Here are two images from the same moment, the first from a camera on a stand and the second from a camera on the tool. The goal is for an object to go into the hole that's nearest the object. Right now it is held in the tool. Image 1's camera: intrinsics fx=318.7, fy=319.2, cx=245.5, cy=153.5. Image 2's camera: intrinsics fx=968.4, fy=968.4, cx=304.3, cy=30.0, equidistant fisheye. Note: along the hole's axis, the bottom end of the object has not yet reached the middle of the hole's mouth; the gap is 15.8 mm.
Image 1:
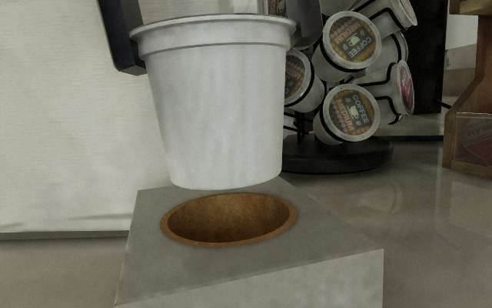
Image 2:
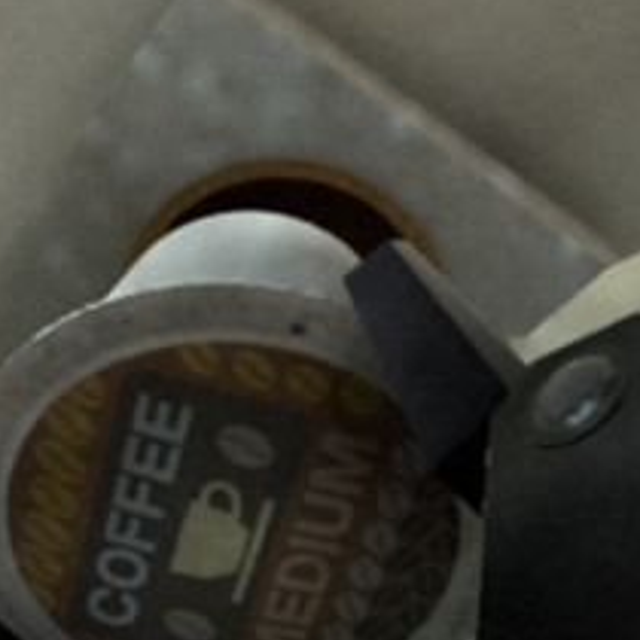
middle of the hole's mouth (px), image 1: [229, 213]
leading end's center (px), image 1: [226, 174]
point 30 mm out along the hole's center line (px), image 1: [222, 130]
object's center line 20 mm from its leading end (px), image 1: [221, 114]
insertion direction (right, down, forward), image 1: [0.06, 0.98, 0.20]
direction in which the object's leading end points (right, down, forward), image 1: [0.07, 0.98, 0.18]
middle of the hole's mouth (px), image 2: [282, 319]
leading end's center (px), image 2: [251, 342]
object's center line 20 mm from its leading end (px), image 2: [243, 415]
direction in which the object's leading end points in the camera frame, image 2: [-0.01, -0.10, 0.99]
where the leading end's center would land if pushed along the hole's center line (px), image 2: [259, 299]
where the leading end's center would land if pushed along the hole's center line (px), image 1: [230, 218]
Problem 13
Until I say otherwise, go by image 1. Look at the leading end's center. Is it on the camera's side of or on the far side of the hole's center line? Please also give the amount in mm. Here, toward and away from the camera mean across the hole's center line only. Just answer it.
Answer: 4.5 mm to the camera's side
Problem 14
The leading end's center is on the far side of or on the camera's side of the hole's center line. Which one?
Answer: camera's side
